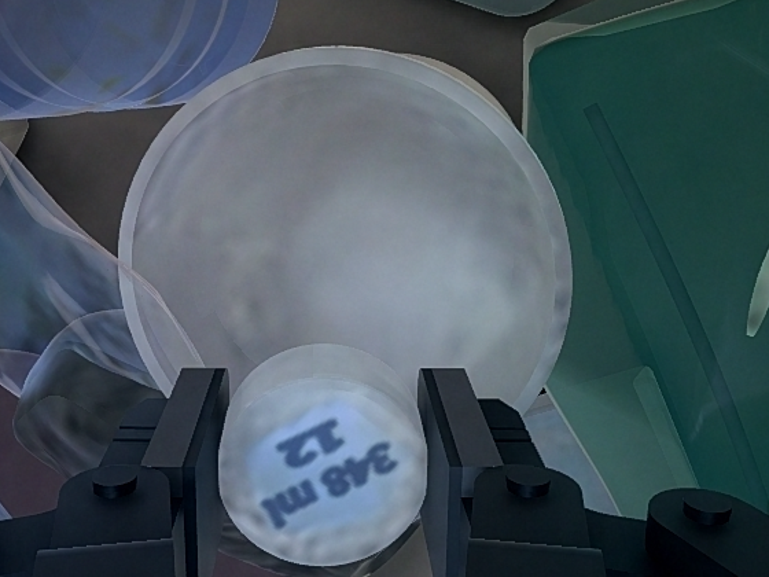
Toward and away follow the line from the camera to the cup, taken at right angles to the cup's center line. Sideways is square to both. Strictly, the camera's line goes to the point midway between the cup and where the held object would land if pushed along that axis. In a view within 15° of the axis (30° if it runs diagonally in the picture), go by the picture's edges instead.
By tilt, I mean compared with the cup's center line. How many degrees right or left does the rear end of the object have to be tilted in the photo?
11° left.
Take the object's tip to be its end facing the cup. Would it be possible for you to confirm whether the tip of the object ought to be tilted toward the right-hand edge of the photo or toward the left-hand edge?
It ought to be tilted toward the right-hand edge.
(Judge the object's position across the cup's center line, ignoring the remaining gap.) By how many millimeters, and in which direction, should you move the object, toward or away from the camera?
18 mm toward the camera
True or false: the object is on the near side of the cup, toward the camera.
False
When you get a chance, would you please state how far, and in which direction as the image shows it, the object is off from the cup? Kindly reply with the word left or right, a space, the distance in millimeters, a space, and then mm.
right 9 mm
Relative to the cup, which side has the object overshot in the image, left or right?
Right
